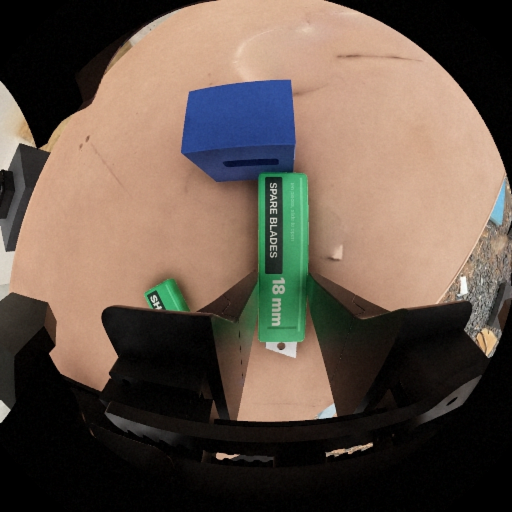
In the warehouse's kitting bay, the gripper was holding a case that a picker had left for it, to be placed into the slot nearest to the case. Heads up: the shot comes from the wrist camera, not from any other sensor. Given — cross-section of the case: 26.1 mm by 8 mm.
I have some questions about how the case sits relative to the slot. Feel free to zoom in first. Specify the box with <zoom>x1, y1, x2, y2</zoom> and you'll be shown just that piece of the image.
<zoom>80, 90, 350, 360</zoom>
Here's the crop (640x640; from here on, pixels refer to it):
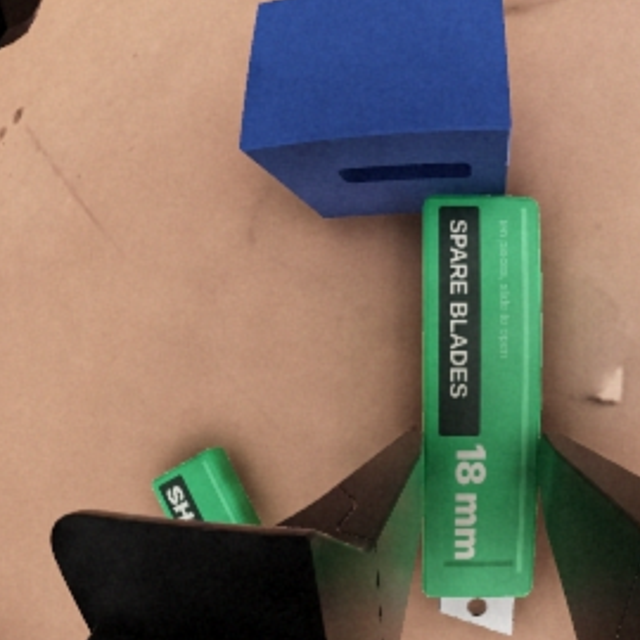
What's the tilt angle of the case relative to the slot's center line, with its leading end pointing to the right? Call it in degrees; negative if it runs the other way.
0
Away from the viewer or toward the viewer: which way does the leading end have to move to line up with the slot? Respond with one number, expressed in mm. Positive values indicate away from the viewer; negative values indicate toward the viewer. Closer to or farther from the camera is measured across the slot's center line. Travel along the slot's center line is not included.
-14.4
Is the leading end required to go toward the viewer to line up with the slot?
Yes
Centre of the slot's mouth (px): [405, 172]
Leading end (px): [480, 198]
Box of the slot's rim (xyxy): [335, 162, 472, 183]
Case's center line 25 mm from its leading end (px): [482, 305]
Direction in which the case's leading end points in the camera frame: [0.00, -1.00, -0.05]
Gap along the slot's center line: 1.1 mm
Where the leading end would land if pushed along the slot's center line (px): [480, 194]
